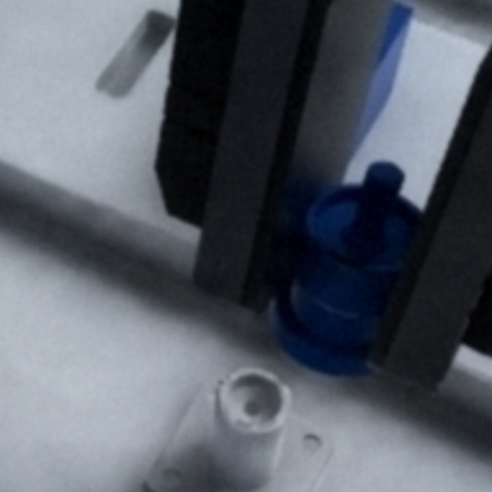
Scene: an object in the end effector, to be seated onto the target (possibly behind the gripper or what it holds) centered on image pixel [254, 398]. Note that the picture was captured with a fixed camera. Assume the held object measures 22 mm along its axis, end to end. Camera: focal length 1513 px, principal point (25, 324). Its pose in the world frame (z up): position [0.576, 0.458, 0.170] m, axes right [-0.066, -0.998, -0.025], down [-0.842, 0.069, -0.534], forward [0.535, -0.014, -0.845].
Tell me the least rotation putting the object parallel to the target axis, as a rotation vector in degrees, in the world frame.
[-5, -9, 0]

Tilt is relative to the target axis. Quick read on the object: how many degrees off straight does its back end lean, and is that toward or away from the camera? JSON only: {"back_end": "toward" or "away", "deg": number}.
{"back_end": "away", "deg": 10.2}

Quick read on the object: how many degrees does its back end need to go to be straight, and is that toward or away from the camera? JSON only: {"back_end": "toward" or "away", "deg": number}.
{"back_end": "toward", "deg": 10.2}

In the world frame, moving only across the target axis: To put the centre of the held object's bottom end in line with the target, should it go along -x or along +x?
+x

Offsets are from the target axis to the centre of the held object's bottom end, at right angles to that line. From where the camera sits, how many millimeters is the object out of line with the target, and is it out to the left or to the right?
7 mm, to the right

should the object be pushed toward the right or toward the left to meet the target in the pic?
toward the left

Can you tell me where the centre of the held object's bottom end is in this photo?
(335, 328)

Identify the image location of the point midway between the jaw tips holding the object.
(365, 232)

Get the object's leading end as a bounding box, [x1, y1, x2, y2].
[268, 279, 402, 380]

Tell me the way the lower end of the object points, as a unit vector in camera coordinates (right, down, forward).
[-0.06, 0.66, 0.75]

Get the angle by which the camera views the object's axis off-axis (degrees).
43.8 deg

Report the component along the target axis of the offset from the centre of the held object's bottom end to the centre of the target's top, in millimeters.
16 mm

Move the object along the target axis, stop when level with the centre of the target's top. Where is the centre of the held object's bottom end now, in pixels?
(314, 404)

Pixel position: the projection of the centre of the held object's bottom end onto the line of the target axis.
(270, 322)

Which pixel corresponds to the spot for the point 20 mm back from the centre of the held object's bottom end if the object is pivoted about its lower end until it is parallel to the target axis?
(368, 210)
